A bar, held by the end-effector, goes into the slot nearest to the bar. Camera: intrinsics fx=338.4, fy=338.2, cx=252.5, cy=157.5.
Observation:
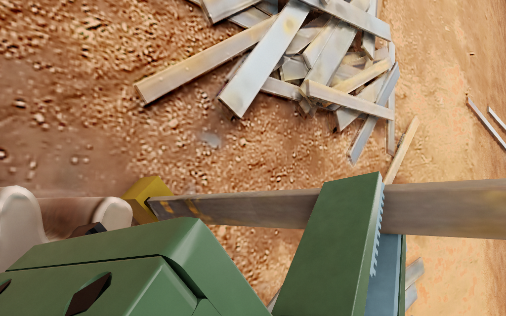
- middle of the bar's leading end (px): (156, 209)
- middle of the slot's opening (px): (154, 209)
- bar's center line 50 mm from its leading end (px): (192, 209)
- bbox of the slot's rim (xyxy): [143, 196, 165, 221]
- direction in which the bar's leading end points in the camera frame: [-0.70, 0.11, 0.70]
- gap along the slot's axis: 2 mm
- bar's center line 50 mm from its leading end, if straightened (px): (194, 209)
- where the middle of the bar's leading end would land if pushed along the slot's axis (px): (155, 209)
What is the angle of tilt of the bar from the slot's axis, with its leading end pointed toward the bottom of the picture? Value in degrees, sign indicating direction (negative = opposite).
-0.2
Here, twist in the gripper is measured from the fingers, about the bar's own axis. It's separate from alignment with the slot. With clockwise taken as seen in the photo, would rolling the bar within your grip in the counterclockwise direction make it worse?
No
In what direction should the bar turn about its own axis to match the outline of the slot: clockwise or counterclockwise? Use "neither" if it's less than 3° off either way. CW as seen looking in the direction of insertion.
counterclockwise
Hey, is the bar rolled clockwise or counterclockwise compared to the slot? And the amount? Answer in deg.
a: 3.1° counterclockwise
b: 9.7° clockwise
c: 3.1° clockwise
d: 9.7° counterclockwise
b
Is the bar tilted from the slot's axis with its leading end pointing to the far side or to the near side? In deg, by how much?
far side, 1.4°
